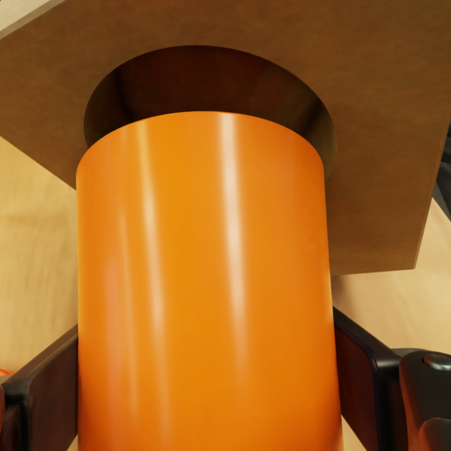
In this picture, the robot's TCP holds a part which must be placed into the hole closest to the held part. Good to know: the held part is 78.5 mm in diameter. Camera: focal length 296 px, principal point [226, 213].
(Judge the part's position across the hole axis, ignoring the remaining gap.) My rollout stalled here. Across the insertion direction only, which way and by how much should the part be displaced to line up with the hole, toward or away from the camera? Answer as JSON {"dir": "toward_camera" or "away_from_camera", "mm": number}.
{"dir": "toward_camera", "mm": 6.2}
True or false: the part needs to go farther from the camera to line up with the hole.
False
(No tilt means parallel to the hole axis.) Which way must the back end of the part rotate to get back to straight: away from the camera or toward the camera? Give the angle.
Toward the camera, 6°
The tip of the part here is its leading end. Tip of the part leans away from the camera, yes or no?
No
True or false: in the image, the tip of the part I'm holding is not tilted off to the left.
False
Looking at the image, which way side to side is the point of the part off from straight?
Left
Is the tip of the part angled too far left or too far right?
Too far left
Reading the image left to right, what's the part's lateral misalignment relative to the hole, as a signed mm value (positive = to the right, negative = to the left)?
-0.9 mm
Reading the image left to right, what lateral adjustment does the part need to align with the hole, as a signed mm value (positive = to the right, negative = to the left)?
+0.9 mm
